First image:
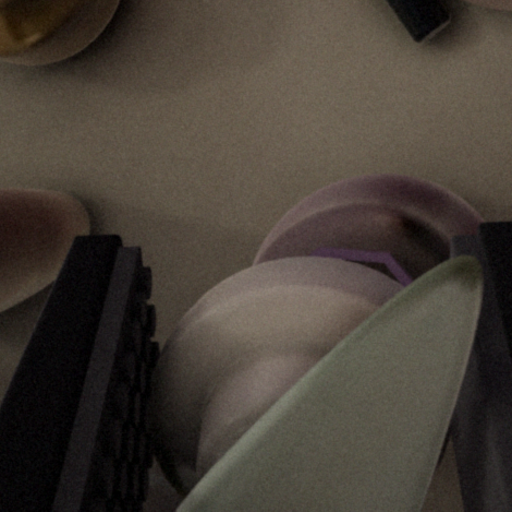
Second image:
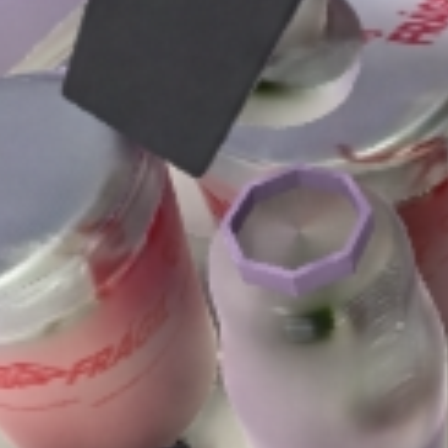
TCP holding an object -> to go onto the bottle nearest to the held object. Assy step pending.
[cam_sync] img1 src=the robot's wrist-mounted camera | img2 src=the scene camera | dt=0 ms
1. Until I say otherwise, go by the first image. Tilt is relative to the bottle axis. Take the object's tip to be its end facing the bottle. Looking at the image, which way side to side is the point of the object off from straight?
Left
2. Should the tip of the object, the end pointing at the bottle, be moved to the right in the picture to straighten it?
Yes
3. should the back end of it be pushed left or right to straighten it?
left
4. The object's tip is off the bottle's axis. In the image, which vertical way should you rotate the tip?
Down
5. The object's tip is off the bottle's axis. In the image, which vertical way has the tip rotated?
Up
